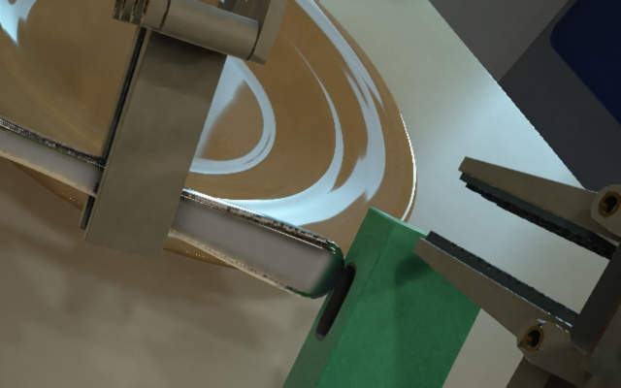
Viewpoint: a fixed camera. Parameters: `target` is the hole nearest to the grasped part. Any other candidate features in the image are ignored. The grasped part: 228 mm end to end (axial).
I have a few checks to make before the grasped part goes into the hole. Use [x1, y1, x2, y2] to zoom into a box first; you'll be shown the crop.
[180, 108, 460, 388]
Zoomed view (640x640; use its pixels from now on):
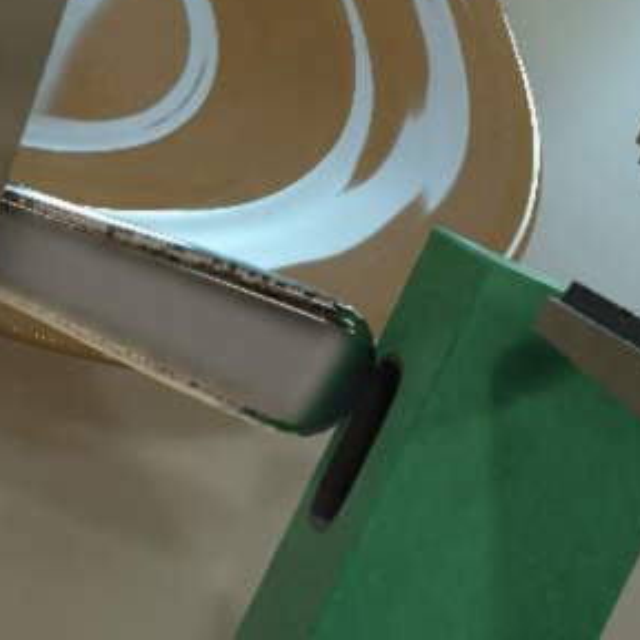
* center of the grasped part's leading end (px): [361, 389]
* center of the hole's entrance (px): [356, 443]
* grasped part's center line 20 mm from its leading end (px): [225, 332]
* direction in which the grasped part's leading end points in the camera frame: [0.86, 0.39, 0.33]
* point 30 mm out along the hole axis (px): [148, 356]
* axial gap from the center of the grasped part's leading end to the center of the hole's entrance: 1 mm
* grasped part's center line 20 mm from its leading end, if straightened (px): [225, 331]
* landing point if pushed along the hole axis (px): [367, 391]
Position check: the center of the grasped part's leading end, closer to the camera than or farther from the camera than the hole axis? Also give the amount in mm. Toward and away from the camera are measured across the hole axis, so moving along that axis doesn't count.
3 mm farther
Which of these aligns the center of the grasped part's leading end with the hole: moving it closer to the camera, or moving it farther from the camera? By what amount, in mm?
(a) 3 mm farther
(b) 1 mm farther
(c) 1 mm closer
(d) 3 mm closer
d
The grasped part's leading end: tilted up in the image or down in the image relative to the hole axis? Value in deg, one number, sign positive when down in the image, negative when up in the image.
0
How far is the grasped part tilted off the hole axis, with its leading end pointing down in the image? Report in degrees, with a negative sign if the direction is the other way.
0
